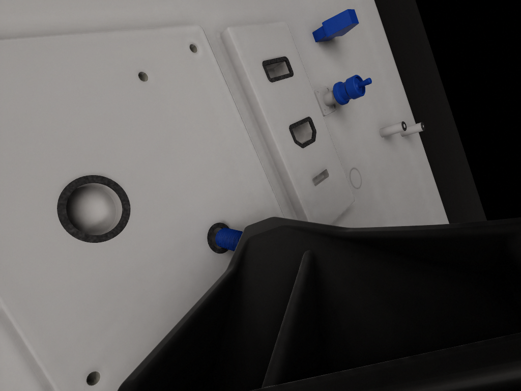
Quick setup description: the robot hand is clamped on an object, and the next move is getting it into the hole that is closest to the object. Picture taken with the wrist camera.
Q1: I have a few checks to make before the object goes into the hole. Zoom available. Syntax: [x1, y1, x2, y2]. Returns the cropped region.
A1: [190, 190, 290, 290]
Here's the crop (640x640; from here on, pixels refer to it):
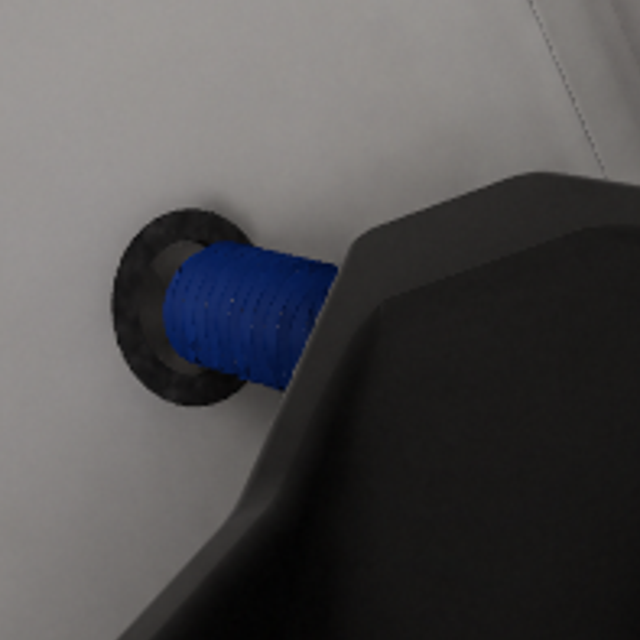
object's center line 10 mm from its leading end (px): (307, 327)

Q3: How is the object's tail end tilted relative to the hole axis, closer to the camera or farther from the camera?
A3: closer

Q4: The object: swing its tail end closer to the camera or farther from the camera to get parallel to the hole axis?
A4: farther

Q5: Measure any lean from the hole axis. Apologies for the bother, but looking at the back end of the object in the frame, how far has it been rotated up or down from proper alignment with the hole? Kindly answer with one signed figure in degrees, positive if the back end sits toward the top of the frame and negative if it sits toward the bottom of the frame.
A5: -11.9°
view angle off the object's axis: 34.6 degrees
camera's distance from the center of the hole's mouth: 13.8 cm
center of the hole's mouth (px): (195, 307)
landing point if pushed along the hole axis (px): (194, 305)
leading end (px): (216, 303)
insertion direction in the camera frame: [-0.67, 0.16, 0.73]
